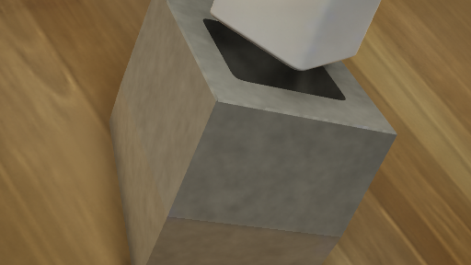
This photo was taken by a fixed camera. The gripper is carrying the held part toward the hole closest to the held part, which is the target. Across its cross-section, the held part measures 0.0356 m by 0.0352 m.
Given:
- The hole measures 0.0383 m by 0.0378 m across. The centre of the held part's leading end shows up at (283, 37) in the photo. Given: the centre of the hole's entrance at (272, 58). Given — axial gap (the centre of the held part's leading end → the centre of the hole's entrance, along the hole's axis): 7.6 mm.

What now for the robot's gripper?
Twist the held part 35 degrees clockwise, as seen from its rear end. Then push it straight in.

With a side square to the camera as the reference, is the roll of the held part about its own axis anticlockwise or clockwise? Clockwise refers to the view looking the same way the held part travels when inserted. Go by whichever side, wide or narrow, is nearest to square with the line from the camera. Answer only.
clockwise
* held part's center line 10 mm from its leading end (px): (295, 8)
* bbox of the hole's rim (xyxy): [200, 17, 348, 102]
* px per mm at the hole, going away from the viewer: 1.2
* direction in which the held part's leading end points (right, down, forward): [-0.34, 0.83, 0.45]
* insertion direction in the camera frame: [-0.36, 0.81, 0.45]
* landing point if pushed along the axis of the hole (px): (273, 59)
